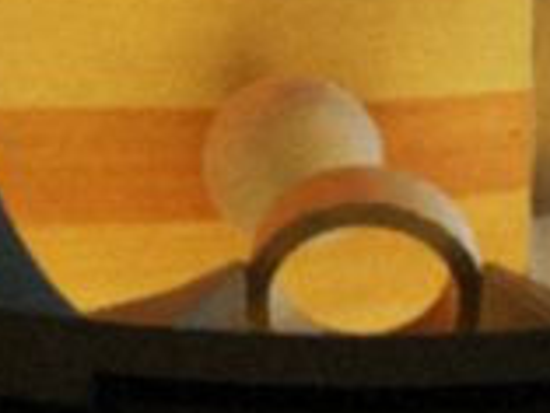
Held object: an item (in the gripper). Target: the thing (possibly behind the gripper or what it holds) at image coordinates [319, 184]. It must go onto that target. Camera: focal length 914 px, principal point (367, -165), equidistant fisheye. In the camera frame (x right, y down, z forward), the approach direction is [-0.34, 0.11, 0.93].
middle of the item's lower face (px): (363, 263)
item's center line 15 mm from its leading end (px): (363, 306)
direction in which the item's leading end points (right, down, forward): [-0.01, -0.06, 1.00]
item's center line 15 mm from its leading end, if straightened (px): (393, 291)
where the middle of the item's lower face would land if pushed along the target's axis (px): (320, 223)
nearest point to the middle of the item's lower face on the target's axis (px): (362, 219)
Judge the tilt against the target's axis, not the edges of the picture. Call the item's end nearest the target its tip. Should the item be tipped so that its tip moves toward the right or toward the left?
Its tip should move toward the left.
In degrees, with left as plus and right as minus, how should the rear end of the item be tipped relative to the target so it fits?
-19°
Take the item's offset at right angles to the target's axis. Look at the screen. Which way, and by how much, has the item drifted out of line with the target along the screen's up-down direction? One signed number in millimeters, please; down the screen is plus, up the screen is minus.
+8.7 mm
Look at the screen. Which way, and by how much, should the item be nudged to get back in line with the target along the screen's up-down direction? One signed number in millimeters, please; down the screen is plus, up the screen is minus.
-8.7 mm
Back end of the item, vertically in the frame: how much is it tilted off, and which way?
10°, down
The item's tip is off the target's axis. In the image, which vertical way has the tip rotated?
Up
